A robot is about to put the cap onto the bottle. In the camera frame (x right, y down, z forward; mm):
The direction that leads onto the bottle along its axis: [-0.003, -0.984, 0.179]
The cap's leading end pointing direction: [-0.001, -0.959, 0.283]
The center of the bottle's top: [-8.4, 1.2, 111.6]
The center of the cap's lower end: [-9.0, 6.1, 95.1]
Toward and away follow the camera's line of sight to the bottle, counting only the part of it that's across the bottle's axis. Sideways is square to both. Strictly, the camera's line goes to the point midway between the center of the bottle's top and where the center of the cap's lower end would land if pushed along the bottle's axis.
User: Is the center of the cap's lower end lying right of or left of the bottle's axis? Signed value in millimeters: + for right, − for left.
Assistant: -2
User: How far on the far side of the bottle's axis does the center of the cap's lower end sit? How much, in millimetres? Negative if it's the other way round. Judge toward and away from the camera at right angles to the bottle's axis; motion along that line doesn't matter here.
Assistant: -15
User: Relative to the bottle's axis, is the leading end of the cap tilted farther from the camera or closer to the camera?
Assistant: Farther
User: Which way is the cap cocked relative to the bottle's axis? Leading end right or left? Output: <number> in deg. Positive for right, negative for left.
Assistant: 1
